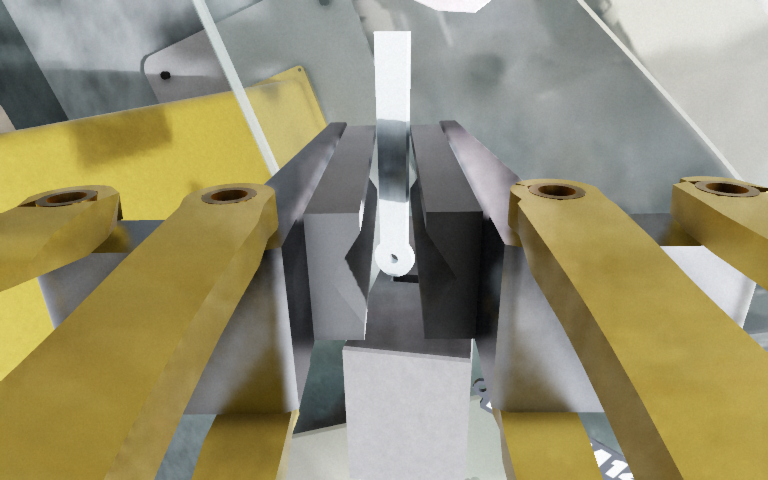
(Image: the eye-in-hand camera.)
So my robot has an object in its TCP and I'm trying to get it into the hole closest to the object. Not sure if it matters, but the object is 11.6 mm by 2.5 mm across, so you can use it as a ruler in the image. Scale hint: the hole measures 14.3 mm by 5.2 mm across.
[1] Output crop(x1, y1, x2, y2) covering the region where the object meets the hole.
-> crop(270, 100, 480, 310)
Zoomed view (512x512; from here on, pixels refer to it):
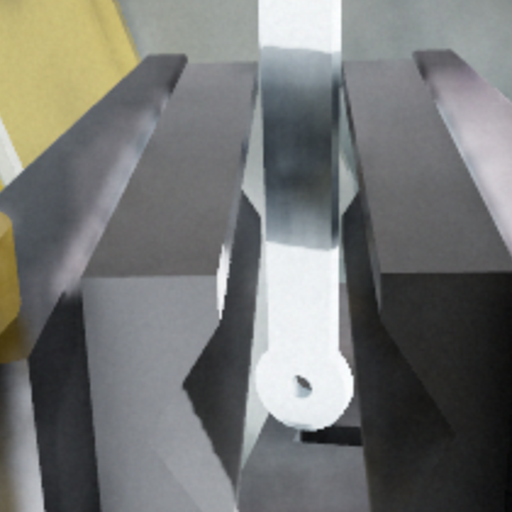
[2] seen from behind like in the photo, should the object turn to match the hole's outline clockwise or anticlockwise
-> anticlockwise
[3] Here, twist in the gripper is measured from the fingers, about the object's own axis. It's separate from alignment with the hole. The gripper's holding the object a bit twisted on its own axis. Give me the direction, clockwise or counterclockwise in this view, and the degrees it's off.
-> Clockwise, 22°
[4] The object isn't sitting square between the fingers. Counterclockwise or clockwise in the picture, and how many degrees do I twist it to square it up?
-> Counterclockwise, 22°
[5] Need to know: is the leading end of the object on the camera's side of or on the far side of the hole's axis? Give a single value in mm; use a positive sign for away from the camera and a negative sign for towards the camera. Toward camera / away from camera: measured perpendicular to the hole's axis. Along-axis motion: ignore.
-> 3
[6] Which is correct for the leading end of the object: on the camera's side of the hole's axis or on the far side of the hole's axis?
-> far side
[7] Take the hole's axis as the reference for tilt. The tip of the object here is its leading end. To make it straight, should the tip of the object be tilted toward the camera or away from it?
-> The tip should be tilted 4° toward the camera.
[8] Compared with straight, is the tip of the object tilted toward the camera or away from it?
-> The tip is tilted 4° away from the camera.
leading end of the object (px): (304, 424)
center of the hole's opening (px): (355, 436)
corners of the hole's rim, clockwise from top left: (300, 422), (417, 431), (413, 450), (292, 441)
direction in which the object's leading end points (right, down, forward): [0.02, 0.90, 0.44]
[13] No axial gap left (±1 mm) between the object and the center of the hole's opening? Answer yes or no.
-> yes
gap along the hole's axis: 0 mm
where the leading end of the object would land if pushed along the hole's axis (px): (304, 425)
